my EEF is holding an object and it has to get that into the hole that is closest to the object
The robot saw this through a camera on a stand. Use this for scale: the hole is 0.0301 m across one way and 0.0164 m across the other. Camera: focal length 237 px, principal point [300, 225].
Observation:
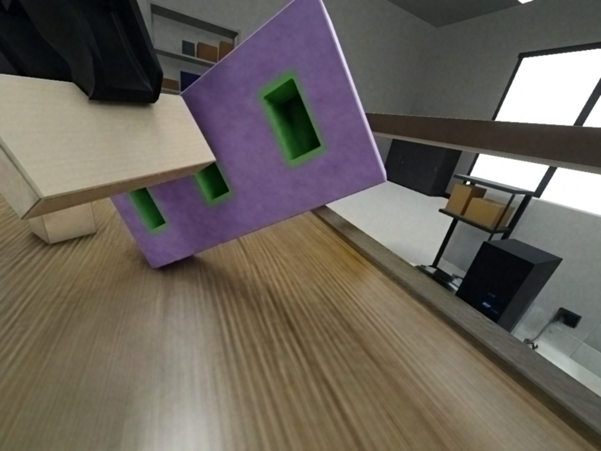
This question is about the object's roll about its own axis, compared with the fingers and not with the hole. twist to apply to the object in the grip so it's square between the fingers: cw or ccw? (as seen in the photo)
ccw
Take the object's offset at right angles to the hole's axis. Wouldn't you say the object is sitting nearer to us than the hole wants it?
Yes
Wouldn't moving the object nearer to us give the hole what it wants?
No
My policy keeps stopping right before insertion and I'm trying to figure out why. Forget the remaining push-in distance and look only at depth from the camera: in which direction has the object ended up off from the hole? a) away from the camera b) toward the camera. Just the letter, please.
b
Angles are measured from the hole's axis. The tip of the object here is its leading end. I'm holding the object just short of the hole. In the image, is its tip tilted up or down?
Up
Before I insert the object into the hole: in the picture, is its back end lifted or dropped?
Dropped
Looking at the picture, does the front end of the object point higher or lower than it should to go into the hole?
higher
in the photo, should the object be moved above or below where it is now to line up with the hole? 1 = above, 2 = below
2
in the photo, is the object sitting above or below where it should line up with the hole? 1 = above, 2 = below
1
